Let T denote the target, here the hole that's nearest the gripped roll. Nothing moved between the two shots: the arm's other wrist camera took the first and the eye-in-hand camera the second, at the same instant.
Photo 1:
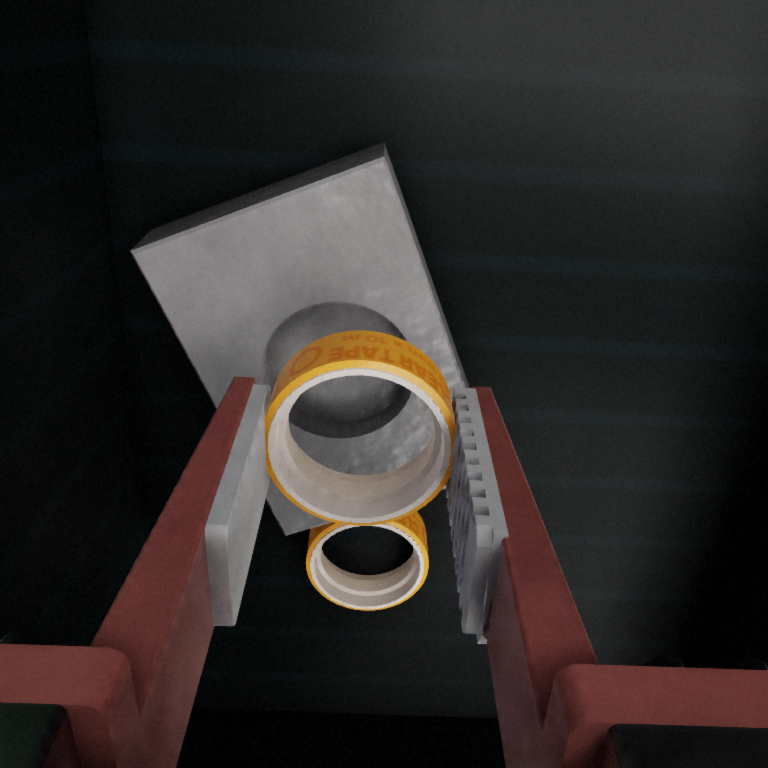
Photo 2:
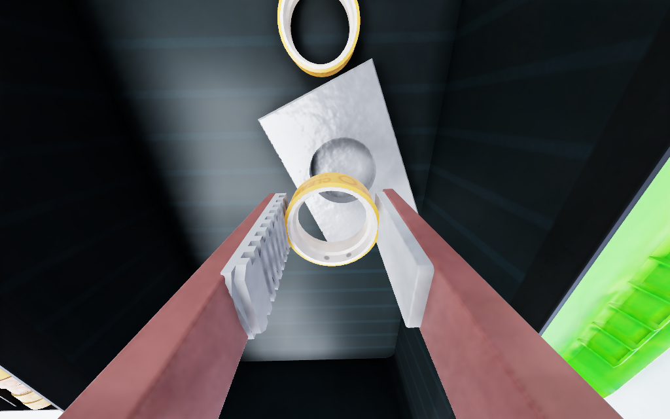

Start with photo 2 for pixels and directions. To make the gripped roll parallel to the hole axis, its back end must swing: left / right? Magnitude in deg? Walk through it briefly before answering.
Leading end at [332, 212]
10 mm back along its center line: [332, 224]
If it were straight, that would be at [332, 224]
The difference has a component of 0.2 px right
At about 2.71 px/mm, that's 0.2 / 2.71 = 0.1 mm
Its back end leans asin(0.1 / 10) = 1° that way, so its leading end points left
So: 1° left
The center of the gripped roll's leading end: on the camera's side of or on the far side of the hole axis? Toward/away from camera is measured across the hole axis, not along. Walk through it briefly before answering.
Photo 2: leading end at [332, 212], hole at [342, 172]
Photo 1: leading end at [361, 411], hole at [338, 373]
Let g be the gap along the axis, d the offset away from photo 2's camera, and s the offset to the right in photo 2
s ≈ -6.2 mm
In photo 2 it looks 15.2 mm out along the axis: 0.27 g + 0.96 d + 0.1 s = 15.2
In photo 1 it looks 6.7 mm out along the axis: 0.46 g - 0.88 d + 0.11 s = 6.7
Solving: g = 30.9 mm, d = 7.8 mm
So: Far side
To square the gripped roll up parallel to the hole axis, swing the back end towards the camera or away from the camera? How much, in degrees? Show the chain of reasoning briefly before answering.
If it were straight, the gripped roll would be seen about 27° from end-on
It's seen about 27° from end-on
Its back end leans 27 - 27 = 0°
So: 0°
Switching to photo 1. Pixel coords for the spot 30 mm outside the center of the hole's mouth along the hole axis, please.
[330, 443]
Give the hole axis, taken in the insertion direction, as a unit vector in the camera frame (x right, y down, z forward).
[0.00, -0.47, 0.88]
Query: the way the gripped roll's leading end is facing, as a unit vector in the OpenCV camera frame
[0.00, -0.47, 0.88]
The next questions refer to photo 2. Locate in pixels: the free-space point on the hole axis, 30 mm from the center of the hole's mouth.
[346, 193]
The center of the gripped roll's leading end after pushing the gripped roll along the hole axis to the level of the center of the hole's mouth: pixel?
[332, 187]
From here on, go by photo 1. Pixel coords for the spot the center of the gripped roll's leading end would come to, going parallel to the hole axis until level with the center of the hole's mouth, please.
[364, 343]
